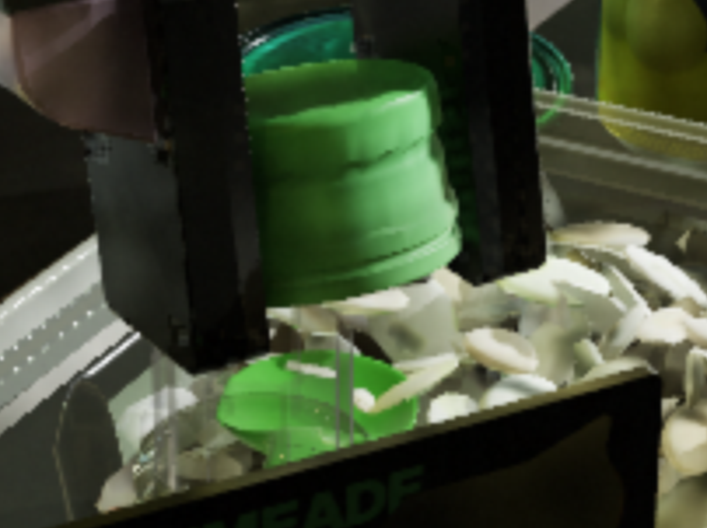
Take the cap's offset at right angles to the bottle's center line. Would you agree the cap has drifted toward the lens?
Yes

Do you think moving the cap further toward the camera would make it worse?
Yes

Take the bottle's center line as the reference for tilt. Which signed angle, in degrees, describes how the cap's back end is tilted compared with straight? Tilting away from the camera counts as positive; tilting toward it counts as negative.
+13°

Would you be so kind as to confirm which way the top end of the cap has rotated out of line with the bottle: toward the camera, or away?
Away

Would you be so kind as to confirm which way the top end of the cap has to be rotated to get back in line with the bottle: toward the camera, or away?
Toward

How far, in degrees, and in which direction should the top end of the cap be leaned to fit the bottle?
9° to the right

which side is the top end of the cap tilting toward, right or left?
left

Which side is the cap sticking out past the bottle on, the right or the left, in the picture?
right

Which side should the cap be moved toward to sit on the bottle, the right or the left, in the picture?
left
